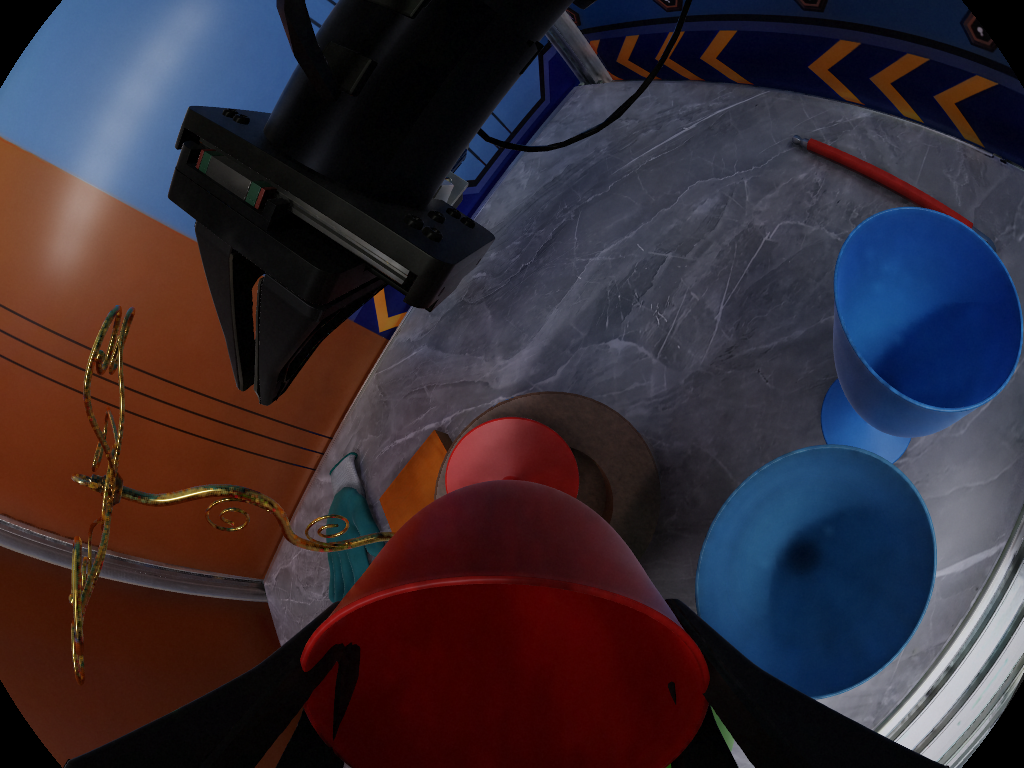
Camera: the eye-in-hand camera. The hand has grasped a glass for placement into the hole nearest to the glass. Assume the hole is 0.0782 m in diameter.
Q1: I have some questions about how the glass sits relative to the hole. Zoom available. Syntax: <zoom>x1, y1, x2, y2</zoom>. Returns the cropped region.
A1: <zoom>240, 258, 750, 768</zoom>
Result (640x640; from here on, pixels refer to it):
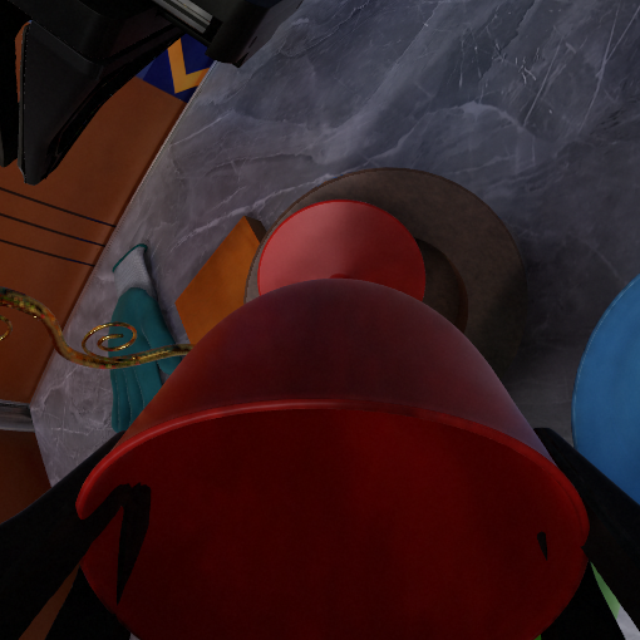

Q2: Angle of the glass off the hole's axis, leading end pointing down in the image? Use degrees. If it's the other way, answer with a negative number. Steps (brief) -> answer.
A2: Leading end at (341, 281)
50 mm back along its center line: (339, 326)
If it were straight, that would be at (341, 313)
The difference has a component of 12.9 px down in the image
At about 2.68 px/mm, that's 12.9 / 2.68 = 4.8 mm
Its back end leans asin(4.8 / 50) = 6° that way, so its leading end points up in the image
So: -6

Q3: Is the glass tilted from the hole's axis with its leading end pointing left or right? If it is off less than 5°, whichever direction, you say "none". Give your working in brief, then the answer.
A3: Leading end at (341, 281)
50 mm back along its center line: (339, 326)
If it were straight, that would be at (341, 313)
The difference has a component of 1.2 px left
At about 2.86 px/mm, that's 1.2 / 2.86 = 0.4 mm
Its back end leans asin(0.4 / 50) = 0° that way
So: none

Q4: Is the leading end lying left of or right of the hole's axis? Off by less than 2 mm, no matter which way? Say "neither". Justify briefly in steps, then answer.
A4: Leading end at (341, 281), hole at (389, 313)
Gap along the axis ≈ 14.8 mm
Pushed straight in, it lands at (341, 274)
Its miss has a component of 48.1 px left
Scale that way ≈ 2.1 px/mm
Offset = 48.1 / 2.1 = 22.9 mm
So: left

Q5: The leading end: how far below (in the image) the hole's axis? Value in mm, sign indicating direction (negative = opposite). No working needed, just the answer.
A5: -19.7
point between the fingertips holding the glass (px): (334, 463)
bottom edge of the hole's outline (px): (387, 387)
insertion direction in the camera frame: [0.00, 0.01, 1.00]
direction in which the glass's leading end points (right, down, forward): [0.01, -0.08, 1.00]
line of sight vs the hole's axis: 17°
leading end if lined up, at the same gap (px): (392, 323)
